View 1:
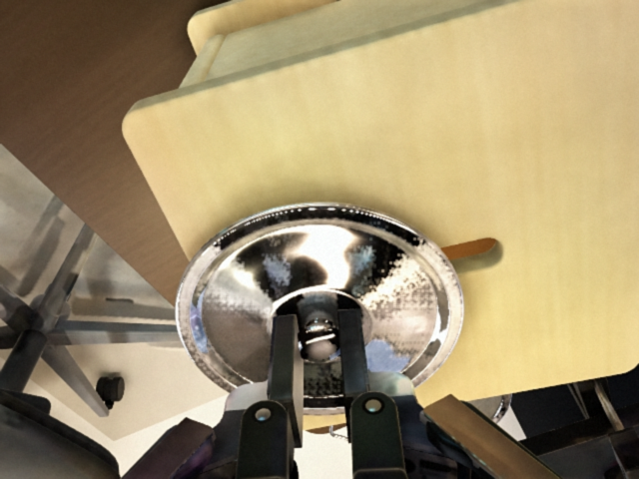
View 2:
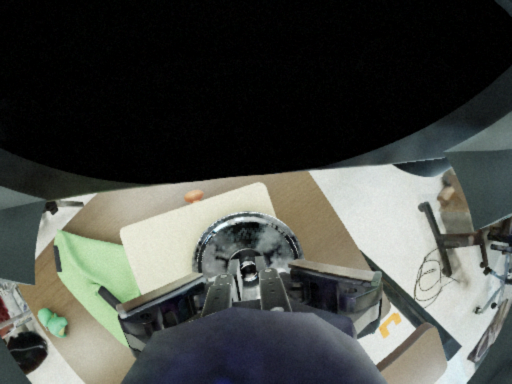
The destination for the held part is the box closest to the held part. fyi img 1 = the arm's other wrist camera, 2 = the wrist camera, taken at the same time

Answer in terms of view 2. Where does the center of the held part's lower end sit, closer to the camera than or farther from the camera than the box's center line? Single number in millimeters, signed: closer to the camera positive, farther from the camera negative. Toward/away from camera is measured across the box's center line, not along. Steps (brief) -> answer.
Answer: View 2: leading end at [248, 267], box at [212, 285]
View 1: leading end at [319, 320], box at [418, 264]
Let g be the gap along the axis, d the offset away from view 2's camera, and s the offset to the right in view 2
s ≈ 28.0 mm
In view 2 it looks -25.1 mm out along the axis: 0.38 g + 0.91 d - 0.16 s = -25.1
In view 1 it looks 11.2 mm out along the axis: 0.62 g - 0.68 d - 0.39 s = 11.2
Solving: g = 7.4 mm, d = -25.8 mm
Final answer: 25.8

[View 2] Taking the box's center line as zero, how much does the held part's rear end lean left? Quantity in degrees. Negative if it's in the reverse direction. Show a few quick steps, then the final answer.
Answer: Leading end at [248, 267]
10 mm back along its center line: [248, 270]
If it were straight, that would be at [248, 271]
The difference has a component of 0.1 px left
At about 1.23 px/mm, that's 0.1 / 1.23 = 0.1 mm
Its rear end leans asin(0.1 / 10) = 1° that way, so its leading end points right
Final answer: 1

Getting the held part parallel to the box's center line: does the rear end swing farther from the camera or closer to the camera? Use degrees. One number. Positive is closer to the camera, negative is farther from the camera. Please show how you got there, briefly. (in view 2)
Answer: Leading end at [248, 267]
10 mm back along its center line: [248, 270]
If it were straight, that would be at [248, 271]
The difference has a component of 0.2 px closer to the camera
At about 1.16 px/mm, that's 0.2 / 1.16 = 0.2 mm
Its rear end leans asin(0.2 / 10) = 1° that way, so its leading end points farther from the camera
Final answer: -1

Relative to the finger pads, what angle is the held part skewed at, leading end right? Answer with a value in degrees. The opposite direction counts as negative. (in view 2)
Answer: -1
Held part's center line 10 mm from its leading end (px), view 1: [319, 342]
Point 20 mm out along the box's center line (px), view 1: [428, 304]
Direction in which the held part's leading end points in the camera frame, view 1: [-0.01, -0.58, 0.81]
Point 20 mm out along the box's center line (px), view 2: [209, 293]
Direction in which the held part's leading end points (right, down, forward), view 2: [-0.05, 0.07, 1.00]
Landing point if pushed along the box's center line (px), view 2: [248, 265]
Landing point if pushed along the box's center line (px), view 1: [319, 306]

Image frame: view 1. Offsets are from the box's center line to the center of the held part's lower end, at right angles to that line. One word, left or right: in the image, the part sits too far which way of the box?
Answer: left
